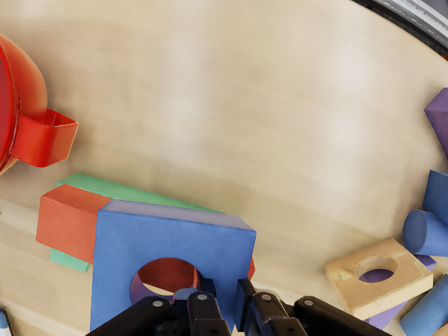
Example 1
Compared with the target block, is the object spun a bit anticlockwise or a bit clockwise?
anticlockwise
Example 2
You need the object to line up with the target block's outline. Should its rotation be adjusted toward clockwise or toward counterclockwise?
It should be adjusted toward clockwise.
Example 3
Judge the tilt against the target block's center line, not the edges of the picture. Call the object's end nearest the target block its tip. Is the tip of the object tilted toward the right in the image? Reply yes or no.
no
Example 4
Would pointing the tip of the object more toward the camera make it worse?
No
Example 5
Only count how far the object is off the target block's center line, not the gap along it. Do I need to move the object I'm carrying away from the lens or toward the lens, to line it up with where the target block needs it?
I need to move it away from the lens.
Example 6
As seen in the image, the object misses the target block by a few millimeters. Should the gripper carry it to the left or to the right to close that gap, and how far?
To the left, 20.1 mm
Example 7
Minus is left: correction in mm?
-20.1 mm
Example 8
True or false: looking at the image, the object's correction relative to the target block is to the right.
False
